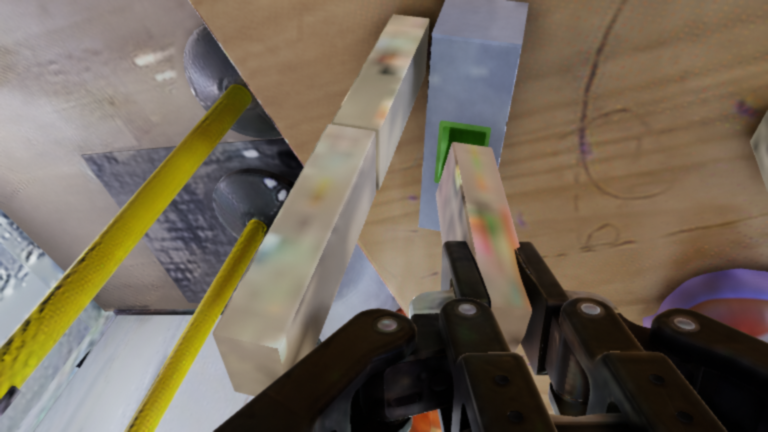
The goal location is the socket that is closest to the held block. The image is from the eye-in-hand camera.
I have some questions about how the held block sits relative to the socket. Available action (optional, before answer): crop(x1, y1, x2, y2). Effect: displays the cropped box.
crop(330, 50, 560, 280)
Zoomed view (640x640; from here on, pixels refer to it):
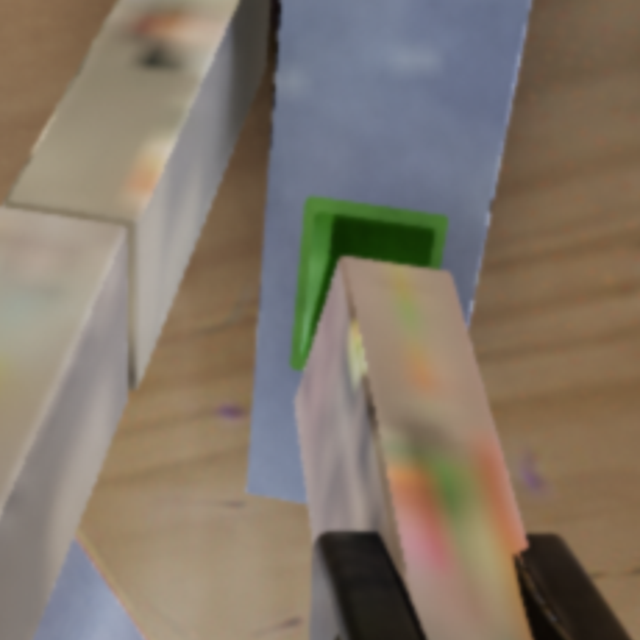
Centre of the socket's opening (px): (364, 296)
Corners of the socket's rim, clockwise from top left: (314, 210), (435, 228), (411, 376), (300, 358)
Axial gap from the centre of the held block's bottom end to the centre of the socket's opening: 11 mm
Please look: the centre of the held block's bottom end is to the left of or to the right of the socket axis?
Right
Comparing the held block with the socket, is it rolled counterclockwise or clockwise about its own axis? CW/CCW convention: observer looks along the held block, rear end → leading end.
Clockwise
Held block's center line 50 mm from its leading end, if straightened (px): (303, 620)
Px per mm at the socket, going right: 7.2
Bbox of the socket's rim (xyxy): [300, 210, 435, 376]
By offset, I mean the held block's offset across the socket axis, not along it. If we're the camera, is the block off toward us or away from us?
toward us
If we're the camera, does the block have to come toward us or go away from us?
away from us
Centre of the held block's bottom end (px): (369, 338)
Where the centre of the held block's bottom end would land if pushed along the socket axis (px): (381, 286)
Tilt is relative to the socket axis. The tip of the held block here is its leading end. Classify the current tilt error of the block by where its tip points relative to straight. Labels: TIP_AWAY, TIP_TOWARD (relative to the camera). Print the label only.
TIP_AWAY
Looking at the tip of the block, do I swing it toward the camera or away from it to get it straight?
Toward
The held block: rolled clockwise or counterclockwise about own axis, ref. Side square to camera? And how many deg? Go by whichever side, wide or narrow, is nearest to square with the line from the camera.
Clockwise, 24 degrees
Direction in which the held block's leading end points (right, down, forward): [0.00, -0.66, 0.75]
